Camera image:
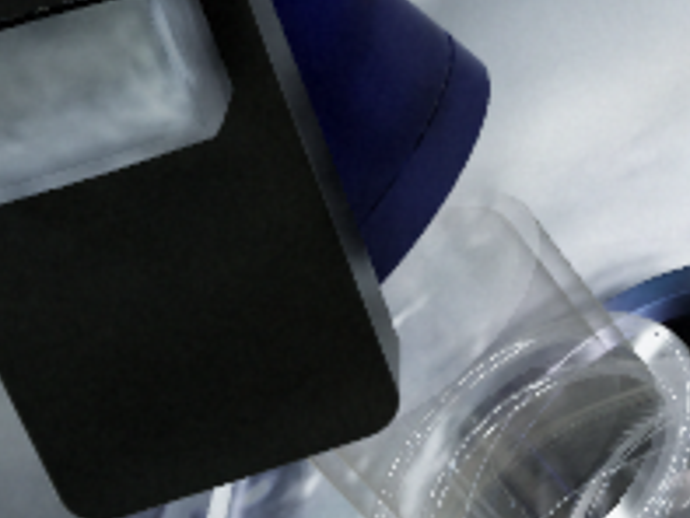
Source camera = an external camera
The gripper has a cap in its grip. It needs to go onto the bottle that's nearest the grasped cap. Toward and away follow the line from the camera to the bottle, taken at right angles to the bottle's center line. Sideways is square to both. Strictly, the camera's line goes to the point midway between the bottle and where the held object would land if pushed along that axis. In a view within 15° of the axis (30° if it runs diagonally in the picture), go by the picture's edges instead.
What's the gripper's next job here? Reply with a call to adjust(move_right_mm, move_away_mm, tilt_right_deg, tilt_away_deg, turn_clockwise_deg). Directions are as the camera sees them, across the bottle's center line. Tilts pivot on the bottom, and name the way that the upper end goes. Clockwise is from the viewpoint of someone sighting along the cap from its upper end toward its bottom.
adjust(-1.0, 2.1, 11, -10, 0)
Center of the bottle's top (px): (399, 306)
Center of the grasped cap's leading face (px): (342, 217)
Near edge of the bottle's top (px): (458, 377)
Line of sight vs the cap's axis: 71 degrees
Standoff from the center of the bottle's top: 10.7 mm
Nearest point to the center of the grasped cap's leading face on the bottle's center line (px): (322, 217)
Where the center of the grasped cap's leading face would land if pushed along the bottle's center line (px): (419, 308)
